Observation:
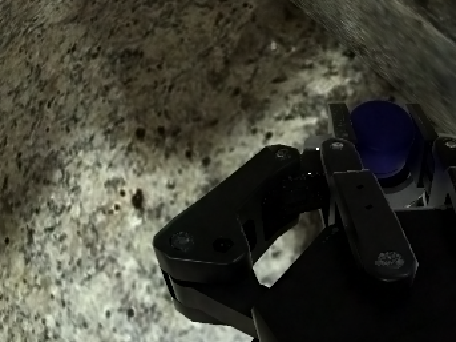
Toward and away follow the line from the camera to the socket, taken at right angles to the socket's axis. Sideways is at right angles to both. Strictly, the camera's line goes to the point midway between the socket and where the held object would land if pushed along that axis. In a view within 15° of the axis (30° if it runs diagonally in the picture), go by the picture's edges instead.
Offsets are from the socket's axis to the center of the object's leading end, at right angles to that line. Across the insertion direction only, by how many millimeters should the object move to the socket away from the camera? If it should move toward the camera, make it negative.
+3.9 mm

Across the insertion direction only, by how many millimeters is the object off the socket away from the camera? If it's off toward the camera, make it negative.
-3.9 mm

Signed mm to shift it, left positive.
-5.4 mm

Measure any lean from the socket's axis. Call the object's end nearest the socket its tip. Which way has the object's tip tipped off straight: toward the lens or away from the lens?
Toward the lens, by 19°.

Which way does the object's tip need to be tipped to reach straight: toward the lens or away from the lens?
Away from the lens, by 19°.
